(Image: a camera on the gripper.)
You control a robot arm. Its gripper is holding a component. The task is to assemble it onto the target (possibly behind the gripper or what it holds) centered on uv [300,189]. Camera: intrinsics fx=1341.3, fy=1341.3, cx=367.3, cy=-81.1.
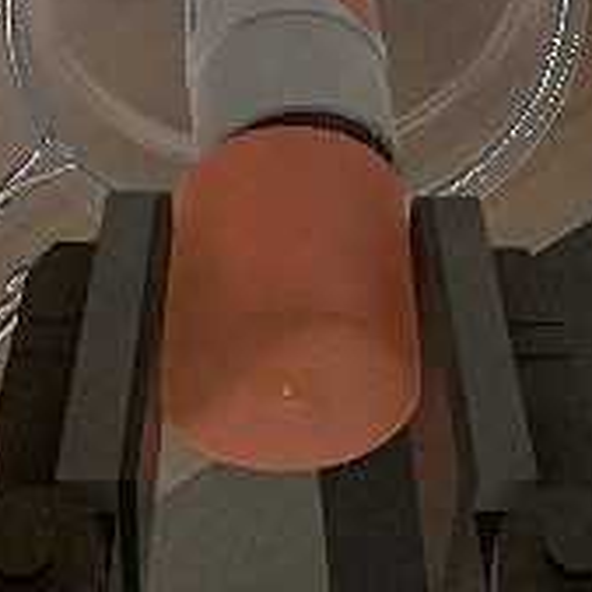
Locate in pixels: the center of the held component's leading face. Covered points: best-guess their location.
(289, 213)
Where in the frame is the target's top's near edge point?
(291, 104)
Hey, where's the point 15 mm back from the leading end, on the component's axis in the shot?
(290, 317)
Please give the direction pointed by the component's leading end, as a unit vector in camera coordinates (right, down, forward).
[-0.05, -0.56, 0.83]
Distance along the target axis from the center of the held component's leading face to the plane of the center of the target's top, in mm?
3.9 mm
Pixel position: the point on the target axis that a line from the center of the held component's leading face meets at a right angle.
(303, 211)
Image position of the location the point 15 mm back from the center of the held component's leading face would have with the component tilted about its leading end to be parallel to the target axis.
(299, 309)
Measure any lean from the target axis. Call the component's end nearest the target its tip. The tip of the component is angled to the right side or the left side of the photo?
It is angled to the right side.
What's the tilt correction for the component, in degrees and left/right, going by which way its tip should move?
4° left
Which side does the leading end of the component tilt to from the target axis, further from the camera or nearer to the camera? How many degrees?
4° nearer
